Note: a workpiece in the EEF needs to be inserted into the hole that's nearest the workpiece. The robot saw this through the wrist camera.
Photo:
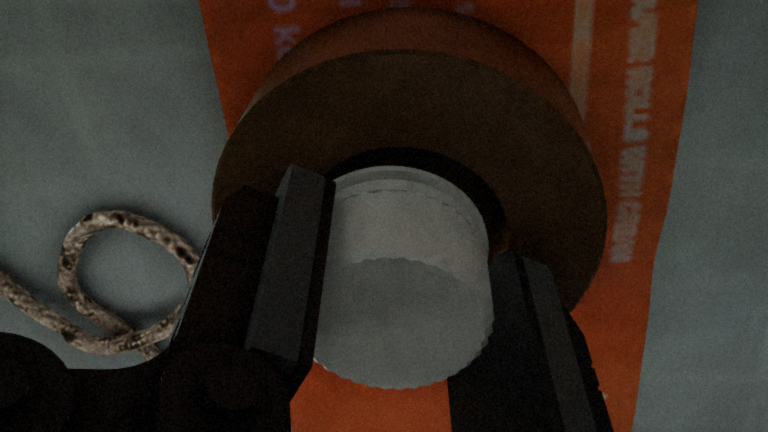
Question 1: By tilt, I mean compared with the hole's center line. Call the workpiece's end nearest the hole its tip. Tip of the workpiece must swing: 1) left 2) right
2
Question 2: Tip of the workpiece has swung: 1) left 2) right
1
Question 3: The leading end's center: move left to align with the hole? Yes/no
No
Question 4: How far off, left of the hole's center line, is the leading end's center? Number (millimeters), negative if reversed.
1.9
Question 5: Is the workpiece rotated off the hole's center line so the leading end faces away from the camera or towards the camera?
Towards
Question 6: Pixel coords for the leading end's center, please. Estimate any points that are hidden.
(391, 248)
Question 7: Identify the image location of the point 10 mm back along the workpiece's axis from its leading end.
(391, 289)
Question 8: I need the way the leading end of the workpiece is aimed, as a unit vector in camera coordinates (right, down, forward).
[0.00, -0.59, 0.81]
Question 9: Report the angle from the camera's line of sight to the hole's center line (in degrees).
36
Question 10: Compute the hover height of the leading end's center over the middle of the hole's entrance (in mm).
2.2
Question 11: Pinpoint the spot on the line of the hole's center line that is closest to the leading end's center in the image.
(403, 247)
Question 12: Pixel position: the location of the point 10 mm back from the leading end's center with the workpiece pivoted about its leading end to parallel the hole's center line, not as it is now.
(385, 287)
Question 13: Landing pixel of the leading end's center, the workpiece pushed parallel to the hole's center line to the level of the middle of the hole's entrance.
(392, 240)
